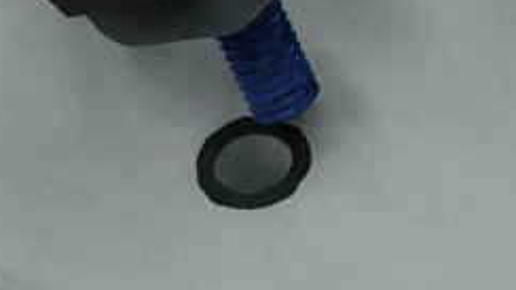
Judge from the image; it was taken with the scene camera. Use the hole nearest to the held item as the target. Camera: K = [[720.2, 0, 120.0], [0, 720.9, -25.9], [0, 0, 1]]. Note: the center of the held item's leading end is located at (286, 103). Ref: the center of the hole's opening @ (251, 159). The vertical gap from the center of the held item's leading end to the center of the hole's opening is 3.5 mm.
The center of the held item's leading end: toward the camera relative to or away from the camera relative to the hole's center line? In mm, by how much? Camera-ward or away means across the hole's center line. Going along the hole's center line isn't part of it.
4 mm away
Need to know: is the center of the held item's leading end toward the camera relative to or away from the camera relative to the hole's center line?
Away
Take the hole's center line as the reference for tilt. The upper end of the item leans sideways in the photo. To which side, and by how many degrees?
Left, 11°
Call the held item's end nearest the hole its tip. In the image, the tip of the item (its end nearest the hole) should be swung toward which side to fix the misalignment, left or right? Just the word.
left
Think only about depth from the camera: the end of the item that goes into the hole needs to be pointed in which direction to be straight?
Away from the camera
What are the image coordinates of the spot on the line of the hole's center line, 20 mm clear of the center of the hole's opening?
(213, 25)
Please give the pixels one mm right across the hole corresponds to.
9.1
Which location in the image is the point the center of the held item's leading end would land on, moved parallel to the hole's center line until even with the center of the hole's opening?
(291, 124)
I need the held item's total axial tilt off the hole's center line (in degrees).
24
